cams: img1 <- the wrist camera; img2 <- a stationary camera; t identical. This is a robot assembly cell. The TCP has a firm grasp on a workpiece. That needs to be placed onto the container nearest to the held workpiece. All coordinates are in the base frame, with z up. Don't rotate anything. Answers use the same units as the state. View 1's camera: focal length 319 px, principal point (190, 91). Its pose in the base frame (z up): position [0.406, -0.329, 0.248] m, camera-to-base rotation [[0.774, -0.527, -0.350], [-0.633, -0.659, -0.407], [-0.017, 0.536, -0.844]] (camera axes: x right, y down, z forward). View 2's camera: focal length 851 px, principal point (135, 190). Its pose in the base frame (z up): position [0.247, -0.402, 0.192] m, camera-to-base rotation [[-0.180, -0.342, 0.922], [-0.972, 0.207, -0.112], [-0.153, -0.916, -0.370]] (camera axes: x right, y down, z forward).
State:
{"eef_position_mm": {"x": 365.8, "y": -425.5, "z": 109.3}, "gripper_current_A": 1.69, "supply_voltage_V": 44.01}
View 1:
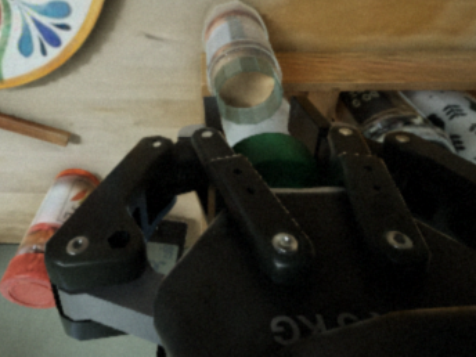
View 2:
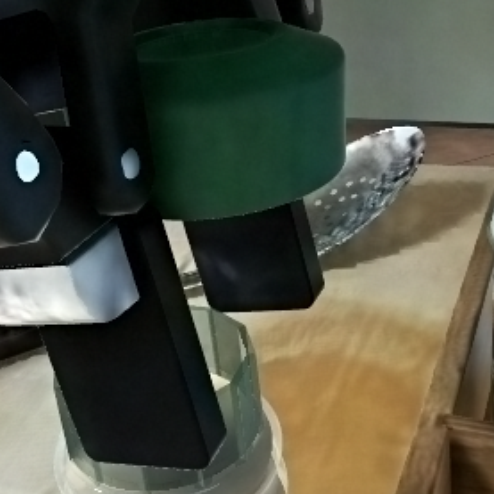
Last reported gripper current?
1.69 A
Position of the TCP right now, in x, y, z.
{"x": 365.8, "y": -425.5, "z": 109.3}
